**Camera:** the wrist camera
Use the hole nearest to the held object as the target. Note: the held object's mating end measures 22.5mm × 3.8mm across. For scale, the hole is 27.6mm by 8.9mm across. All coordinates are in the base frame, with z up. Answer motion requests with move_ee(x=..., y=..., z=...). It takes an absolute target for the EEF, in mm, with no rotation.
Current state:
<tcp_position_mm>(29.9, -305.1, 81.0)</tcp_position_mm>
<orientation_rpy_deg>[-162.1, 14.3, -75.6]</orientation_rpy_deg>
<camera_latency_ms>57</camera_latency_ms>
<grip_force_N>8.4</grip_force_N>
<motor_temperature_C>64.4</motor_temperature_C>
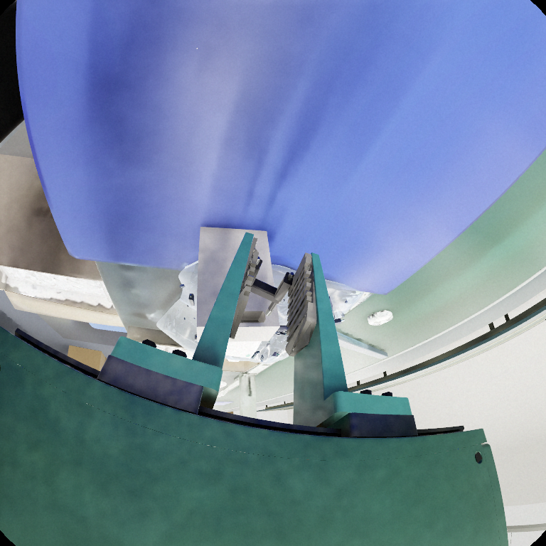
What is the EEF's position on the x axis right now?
29.9
